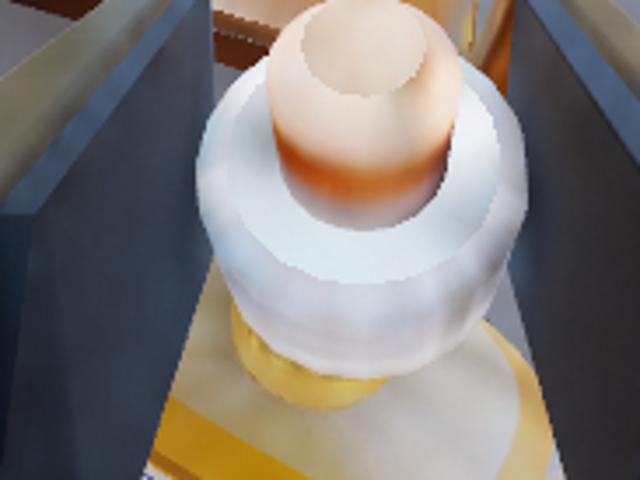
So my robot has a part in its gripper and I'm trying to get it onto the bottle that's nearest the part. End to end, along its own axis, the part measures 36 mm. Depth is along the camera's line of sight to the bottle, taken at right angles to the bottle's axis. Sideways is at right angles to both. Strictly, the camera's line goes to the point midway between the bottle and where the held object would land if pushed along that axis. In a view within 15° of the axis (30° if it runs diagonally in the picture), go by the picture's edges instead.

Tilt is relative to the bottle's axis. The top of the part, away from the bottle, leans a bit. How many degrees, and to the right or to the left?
10° to the left
